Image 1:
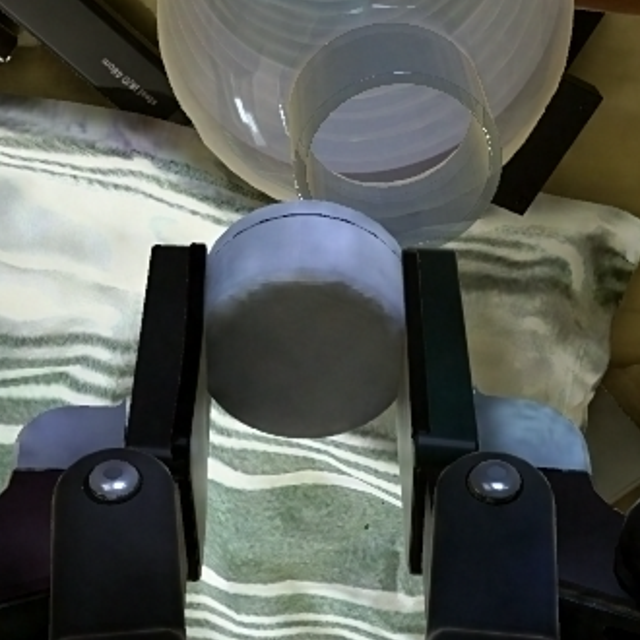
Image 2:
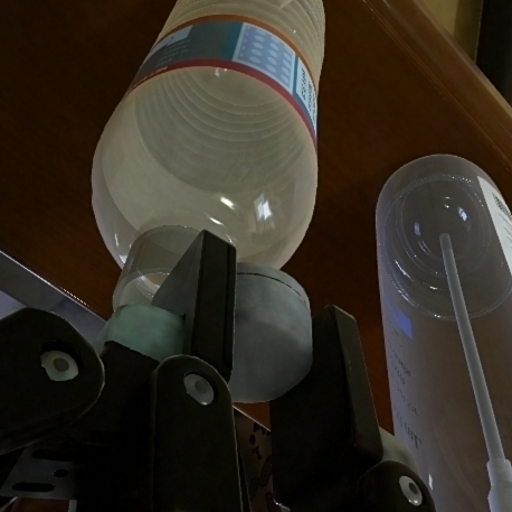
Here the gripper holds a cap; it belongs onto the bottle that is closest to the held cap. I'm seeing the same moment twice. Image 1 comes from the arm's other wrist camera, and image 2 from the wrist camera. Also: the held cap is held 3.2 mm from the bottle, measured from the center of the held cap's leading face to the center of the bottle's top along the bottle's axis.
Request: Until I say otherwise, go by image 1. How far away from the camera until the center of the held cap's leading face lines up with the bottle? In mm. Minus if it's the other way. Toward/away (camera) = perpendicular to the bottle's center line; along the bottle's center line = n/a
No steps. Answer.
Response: -13.0
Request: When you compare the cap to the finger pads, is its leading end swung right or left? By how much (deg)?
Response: 1° right
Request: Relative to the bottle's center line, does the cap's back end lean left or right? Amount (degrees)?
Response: 4° left
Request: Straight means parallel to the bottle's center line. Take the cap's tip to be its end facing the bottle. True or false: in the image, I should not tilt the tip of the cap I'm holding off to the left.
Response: False
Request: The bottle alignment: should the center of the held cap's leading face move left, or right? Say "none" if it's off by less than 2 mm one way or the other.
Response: right
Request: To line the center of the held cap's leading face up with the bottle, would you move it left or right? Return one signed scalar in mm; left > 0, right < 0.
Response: -13.5
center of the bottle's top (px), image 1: (398,169)
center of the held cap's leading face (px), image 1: (306,287)
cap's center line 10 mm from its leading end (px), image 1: (305,333)
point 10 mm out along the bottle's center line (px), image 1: (406,208)
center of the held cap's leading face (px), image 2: (246,310)
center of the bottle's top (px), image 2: (168,312)
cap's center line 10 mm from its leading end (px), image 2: (244,344)
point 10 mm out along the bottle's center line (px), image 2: (158,344)
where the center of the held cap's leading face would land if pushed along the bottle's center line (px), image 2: (247,300)
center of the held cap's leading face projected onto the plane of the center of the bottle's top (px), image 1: (305,274)
